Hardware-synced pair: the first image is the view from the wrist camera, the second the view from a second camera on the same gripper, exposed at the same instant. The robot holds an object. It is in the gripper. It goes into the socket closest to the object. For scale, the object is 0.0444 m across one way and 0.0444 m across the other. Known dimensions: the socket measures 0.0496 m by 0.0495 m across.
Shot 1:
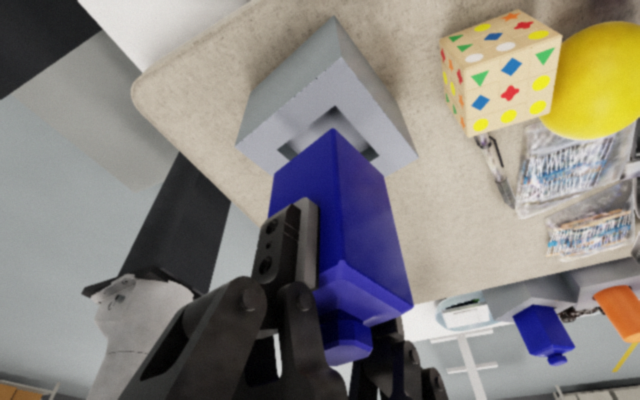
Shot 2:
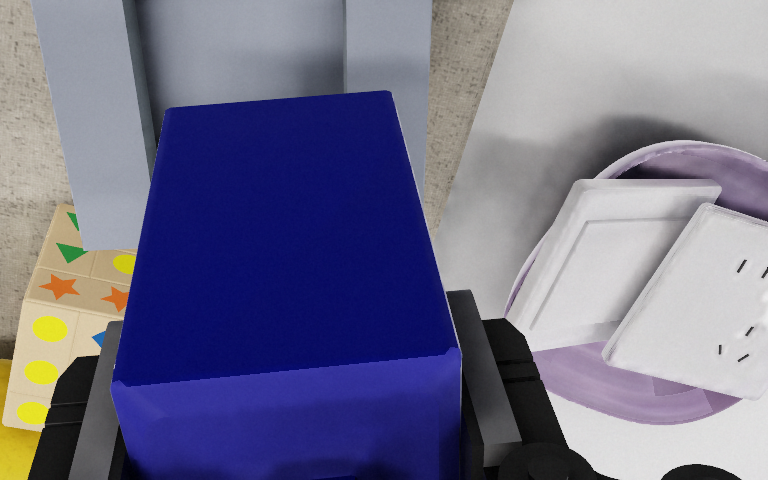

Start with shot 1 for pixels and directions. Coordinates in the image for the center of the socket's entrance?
(328, 152)

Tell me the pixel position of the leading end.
(329, 174)

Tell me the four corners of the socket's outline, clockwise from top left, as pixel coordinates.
(276, 149), (335, 104), (380, 155), (323, 190)

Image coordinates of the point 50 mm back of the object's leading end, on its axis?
(332, 248)

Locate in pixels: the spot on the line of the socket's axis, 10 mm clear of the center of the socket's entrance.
(329, 162)

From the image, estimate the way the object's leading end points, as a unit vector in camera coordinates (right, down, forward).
[-0.01, -0.71, 0.70]

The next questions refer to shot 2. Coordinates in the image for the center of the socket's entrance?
(242, 89)

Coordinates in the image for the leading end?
(289, 193)

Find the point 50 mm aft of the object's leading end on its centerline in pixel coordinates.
(296, 354)

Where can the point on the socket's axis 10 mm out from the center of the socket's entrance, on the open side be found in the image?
(241, 108)

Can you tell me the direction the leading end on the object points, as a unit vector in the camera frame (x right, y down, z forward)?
[-0.11, -0.56, 0.82]

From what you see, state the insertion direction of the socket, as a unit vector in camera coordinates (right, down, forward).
[-0.10, -0.57, 0.82]

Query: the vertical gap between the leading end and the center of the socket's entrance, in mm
36.5 mm

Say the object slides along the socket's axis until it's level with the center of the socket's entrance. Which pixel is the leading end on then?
(288, 114)

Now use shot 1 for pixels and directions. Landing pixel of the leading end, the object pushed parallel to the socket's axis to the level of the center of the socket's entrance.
(326, 137)

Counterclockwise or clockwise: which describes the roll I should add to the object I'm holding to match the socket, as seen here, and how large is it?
Clockwise, 3°.

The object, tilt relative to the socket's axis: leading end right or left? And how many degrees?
right, 1°

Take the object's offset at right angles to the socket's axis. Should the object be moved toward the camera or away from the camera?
away from the camera

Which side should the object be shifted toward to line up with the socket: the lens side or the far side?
the far side

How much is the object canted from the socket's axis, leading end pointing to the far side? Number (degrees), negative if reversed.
0

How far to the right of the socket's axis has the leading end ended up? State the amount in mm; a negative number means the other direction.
-0.6

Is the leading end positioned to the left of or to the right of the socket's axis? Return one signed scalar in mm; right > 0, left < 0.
-0.6

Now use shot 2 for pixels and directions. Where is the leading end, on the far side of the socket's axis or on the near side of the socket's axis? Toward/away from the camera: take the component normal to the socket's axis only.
far side

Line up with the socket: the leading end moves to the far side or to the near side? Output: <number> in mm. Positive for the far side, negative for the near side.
-5.8
